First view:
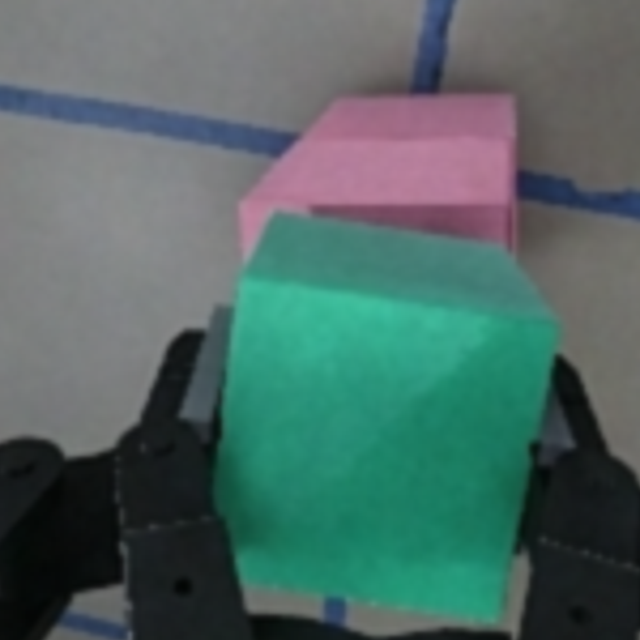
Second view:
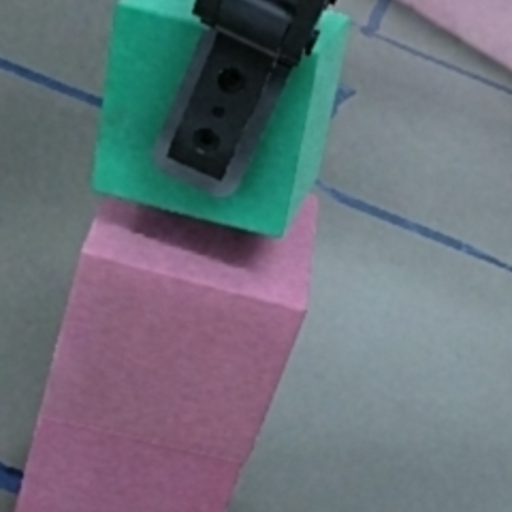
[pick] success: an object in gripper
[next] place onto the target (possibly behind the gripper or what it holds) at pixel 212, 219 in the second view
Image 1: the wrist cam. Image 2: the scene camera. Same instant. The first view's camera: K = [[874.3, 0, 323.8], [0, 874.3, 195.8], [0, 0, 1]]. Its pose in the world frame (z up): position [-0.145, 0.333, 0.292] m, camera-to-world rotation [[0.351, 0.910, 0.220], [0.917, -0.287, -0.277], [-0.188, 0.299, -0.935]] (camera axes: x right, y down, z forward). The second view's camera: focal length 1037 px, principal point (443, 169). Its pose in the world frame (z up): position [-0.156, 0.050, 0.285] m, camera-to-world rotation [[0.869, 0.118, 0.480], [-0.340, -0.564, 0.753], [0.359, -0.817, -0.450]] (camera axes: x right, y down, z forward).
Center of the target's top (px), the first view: (374, 332)
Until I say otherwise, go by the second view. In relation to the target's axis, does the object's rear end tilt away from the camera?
Yes
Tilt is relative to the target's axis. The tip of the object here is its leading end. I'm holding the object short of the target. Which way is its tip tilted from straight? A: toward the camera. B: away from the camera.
A
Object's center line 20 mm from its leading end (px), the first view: (370, 380)
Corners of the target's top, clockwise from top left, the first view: (236, 202), (510, 204), (507, 458), (257, 441)
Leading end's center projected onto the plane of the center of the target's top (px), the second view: (202, 215)
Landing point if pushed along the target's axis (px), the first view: (375, 320)
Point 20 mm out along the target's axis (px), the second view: (231, 160)
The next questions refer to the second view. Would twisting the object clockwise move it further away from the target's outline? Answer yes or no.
Yes
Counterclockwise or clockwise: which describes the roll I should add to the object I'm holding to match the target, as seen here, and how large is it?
Counterclockwise, 10.7°.
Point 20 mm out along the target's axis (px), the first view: (360, 377)
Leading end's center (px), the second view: (212, 184)
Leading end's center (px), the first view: (368, 343)
